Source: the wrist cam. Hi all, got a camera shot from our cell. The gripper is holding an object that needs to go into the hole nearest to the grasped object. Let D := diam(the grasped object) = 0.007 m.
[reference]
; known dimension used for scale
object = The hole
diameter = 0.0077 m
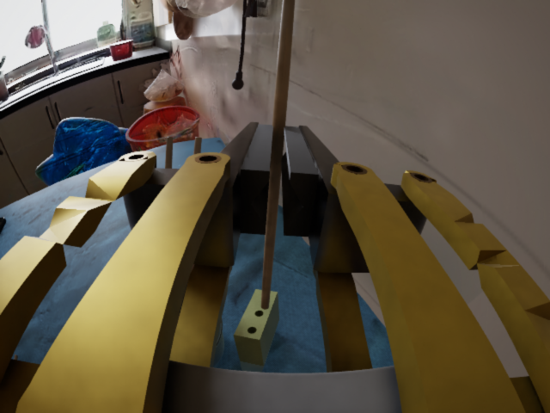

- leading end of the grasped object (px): (264, 306)
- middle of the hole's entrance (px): (259, 313)
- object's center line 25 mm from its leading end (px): (266, 288)
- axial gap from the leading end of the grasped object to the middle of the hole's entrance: 8.7 mm

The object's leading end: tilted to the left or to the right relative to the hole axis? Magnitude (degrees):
5° left

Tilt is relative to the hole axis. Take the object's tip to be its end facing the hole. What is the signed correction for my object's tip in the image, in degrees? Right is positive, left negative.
5°

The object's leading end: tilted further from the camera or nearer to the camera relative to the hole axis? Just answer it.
further

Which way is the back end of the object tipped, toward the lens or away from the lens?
Toward the lens

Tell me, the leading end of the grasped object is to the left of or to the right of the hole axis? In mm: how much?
5.6 mm right
